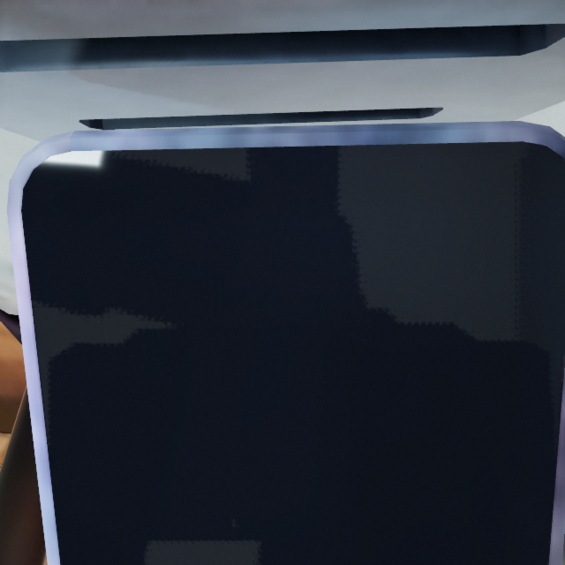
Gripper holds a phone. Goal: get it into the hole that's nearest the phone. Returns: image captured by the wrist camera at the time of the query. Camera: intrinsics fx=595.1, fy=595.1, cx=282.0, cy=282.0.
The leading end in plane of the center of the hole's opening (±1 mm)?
no
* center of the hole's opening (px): (263, 49)
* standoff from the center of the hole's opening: 10.2 mm

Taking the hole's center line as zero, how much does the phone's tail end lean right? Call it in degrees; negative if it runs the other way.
-1

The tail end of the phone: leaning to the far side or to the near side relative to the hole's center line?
far side
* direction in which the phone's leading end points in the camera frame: [-0.02, -0.98, -0.20]
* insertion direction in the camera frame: [-0.04, -0.99, -0.11]
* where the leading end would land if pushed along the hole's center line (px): (292, 48)
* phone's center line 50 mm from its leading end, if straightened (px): (308, 483)
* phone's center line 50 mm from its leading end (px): (300, 468)

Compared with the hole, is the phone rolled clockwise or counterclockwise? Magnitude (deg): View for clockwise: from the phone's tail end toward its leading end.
counterclockwise, 3°
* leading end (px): (295, 127)
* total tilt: 6°
